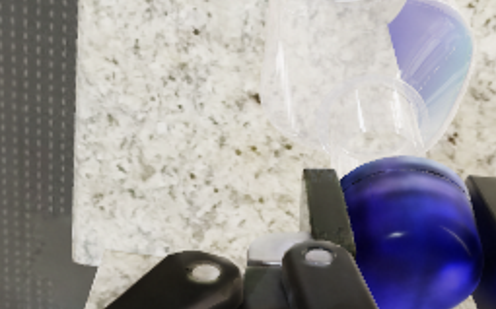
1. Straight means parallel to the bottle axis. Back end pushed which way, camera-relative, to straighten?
Toward the camera.
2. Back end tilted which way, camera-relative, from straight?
Away from the camera.
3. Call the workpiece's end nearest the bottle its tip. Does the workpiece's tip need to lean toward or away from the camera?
It needs to lean away from the camera.
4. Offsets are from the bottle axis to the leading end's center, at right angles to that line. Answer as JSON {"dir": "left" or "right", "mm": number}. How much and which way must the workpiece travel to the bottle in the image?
{"dir": "left", "mm": 2.7}
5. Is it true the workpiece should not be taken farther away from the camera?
No
